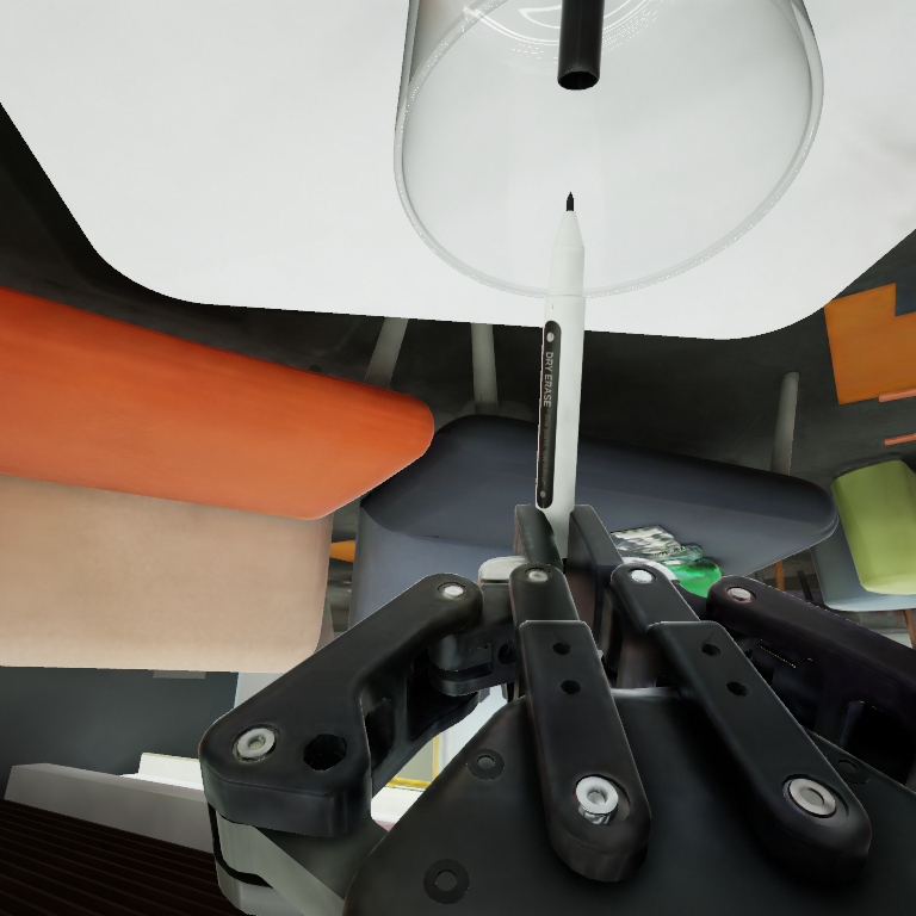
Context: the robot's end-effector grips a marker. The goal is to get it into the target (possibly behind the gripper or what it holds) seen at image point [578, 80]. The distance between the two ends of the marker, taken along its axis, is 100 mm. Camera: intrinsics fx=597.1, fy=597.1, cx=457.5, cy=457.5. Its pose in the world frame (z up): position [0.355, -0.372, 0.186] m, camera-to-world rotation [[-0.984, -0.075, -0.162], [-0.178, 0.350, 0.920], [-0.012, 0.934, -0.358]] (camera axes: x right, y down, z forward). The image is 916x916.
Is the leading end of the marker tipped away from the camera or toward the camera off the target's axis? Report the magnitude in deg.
4° toward
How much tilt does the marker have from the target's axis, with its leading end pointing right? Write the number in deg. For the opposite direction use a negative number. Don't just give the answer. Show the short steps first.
Leading end at [570, 190]
50 mm back along its center line: [560, 391]
If it were straight, that would be at [559, 391]
The difference has a component of 1.1 px right
At about 3.84 px/mm, that's 1.1 / 3.84 = 0.3 mm
Its back end leans asin(0.3 / 50) = 0° that way
So: 0
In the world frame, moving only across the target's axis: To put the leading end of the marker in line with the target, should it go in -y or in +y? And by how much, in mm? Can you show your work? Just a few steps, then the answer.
Move right ≈ 0.3 mm, along [-0.95, -0.30, 0.10]
Move away from the camera ≈ -0.3 mm, along [-0.31, 0.83, -0.47]
y: 0.3 × -0.3 + -0.3 × 0.83 = -0.3 mm
So: 0.3 mm -y
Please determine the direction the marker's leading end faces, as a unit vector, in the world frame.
[0.09, -0.53, -0.85]
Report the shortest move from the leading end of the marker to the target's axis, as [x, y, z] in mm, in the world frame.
[-0.2, -0.3, 0.2]
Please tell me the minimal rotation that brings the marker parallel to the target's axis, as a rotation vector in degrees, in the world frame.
[4, 1, -1]
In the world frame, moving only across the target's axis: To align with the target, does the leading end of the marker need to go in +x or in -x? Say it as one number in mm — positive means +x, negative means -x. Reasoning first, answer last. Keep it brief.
Move right ≈ 0.3 mm, along [-0.95, -0.30, 0.10]
Move away from the camera ≈ -0.3 mm, along [-0.31, 0.83, -0.47]
x: 0.3 × -0.95 + -0.3 × -0.31 = -0.2 mm
So: -0.2
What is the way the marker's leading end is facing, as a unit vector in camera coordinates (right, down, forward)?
[0.02, -0.98, -0.20]
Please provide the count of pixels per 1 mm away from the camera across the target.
2.0
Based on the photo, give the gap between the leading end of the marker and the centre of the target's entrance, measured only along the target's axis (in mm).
25.4
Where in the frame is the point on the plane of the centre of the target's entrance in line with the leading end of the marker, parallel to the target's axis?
[576, 81]
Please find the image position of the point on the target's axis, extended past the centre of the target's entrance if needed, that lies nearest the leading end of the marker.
[571, 190]
